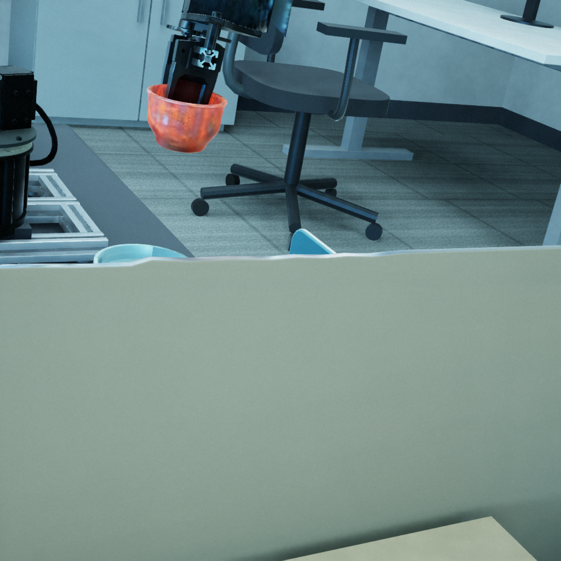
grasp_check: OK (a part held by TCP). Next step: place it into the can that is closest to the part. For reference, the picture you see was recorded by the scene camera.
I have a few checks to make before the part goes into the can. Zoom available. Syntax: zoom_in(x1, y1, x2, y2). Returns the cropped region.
zoom_in(0, 90, 320, 410)
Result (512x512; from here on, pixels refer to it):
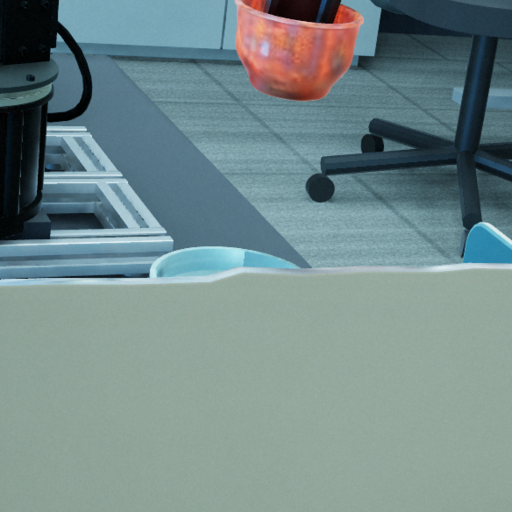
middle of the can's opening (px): (234, 277)
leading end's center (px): (288, 91)
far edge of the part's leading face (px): (289, 81)
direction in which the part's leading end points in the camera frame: [-0.18, 0.91, 0.38]
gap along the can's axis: 75 mm
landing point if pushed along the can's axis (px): (264, 275)
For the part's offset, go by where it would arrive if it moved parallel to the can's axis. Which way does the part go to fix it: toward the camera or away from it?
Toward the camera, 6 mm.
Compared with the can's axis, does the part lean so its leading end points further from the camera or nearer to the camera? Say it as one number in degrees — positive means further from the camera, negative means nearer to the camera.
0
